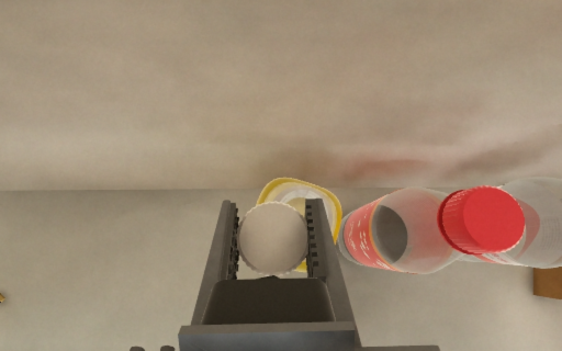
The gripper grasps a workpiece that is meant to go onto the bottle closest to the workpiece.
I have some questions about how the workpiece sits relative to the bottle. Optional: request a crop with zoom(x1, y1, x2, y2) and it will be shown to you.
zoom(180, 140, 390, 350)
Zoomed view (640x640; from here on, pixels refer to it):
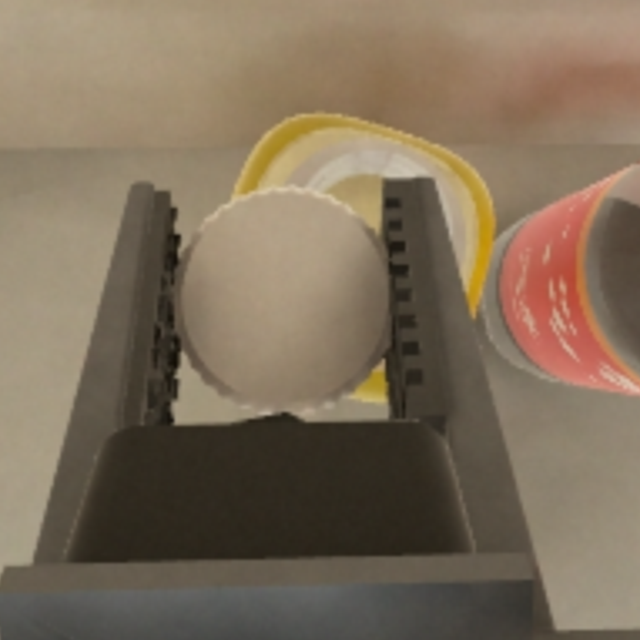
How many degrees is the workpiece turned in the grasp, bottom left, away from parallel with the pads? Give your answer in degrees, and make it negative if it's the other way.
0
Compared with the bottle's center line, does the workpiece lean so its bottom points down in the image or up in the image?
down
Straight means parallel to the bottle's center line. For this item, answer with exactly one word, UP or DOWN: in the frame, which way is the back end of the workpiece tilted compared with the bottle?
UP
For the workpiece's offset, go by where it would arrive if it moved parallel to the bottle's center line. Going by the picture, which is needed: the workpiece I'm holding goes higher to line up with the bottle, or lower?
higher
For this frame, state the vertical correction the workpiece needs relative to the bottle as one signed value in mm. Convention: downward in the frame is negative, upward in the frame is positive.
+13 mm
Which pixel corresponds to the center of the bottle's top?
(374, 227)
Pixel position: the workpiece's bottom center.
(285, 308)
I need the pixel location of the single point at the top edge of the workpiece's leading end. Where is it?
(286, 206)
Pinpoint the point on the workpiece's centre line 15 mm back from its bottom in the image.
(285, 295)
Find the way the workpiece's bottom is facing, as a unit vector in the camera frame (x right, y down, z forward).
[-0.01, 0.31, 0.95]
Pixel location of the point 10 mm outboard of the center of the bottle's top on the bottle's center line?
(379, 220)
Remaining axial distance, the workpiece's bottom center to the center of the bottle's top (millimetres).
Can't tell exactly from nearly end-on: roughly 0 to 15 mm. A side view would settle it.
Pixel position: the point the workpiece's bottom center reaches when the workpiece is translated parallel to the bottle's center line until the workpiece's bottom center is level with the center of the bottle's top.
(285, 310)
